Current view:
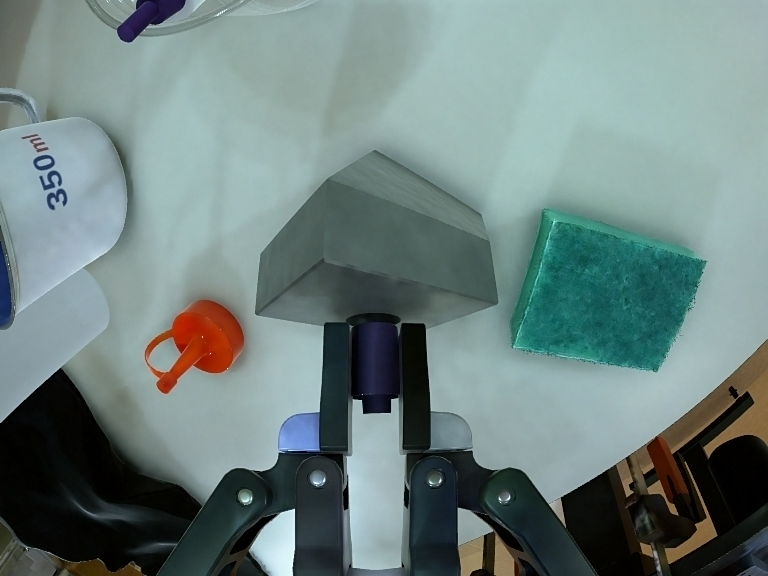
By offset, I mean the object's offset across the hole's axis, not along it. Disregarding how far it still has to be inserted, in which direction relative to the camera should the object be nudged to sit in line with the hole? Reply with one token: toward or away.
away
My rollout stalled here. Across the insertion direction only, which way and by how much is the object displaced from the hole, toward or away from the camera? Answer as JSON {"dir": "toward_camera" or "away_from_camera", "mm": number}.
{"dir": "toward_camera", "mm": 2}
